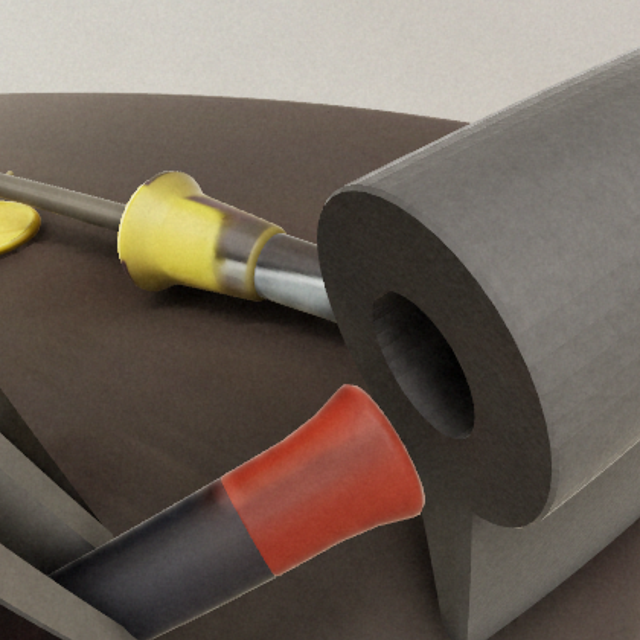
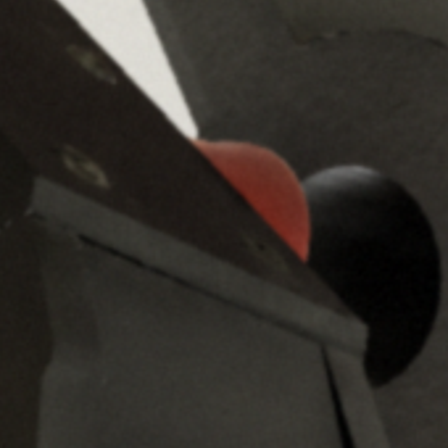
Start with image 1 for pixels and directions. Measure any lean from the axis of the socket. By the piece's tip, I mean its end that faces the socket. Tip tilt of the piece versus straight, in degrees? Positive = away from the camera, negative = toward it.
-5.2°
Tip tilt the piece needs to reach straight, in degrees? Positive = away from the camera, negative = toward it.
+5.2°
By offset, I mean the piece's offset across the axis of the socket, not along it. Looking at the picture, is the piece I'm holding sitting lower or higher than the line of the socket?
lower
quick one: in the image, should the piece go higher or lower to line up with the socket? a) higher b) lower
a
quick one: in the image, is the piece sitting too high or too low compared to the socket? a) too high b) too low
b
